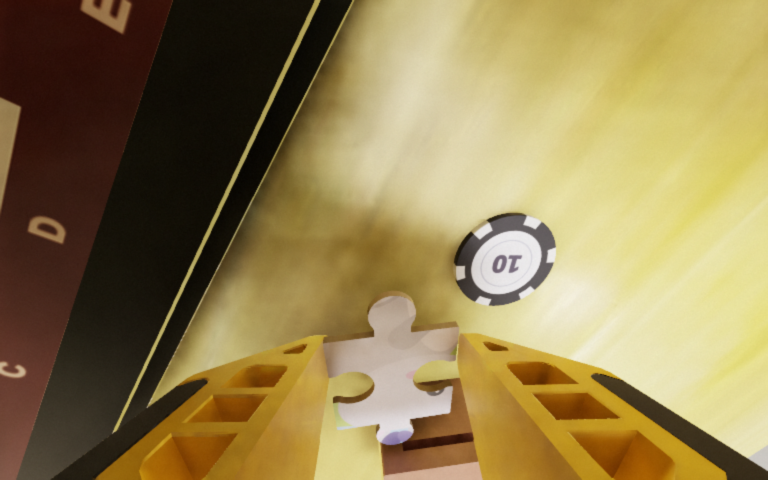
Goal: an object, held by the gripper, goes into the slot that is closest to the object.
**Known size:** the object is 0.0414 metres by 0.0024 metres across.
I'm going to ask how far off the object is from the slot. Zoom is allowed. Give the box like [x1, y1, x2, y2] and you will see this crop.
[200, 110, 570, 480]
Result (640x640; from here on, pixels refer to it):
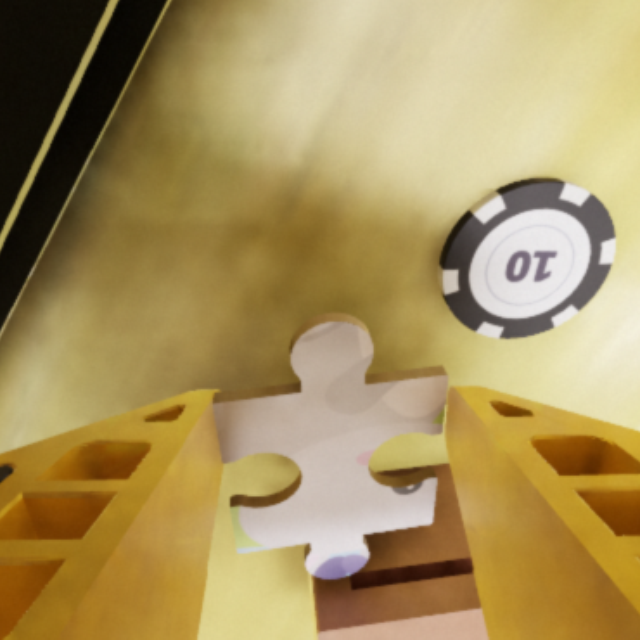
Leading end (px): (337, 572)
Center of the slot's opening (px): (441, 569)
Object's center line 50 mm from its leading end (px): (333, 409)
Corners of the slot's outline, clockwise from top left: (349, 573), (526, 549), (533, 564), (351, 590)
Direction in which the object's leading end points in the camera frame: [0.03, 0.89, 0.45]
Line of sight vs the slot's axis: 31.8°
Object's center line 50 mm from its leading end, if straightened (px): (332, 405)
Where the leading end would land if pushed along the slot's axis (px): (337, 580)
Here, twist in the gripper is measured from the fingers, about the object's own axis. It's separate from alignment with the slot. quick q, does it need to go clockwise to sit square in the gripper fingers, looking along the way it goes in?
yes
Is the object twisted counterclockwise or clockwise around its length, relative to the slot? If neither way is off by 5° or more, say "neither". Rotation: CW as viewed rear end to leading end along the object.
neither
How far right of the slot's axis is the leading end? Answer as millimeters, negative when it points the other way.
-23
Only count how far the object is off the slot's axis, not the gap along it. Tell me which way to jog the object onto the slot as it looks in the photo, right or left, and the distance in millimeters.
Right, 23 millimeters
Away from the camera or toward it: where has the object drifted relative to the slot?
Toward it
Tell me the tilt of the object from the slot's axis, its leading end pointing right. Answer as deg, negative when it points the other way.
-0.2
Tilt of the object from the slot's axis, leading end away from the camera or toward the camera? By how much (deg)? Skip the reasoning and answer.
Away, 1.2°
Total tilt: 1.2°
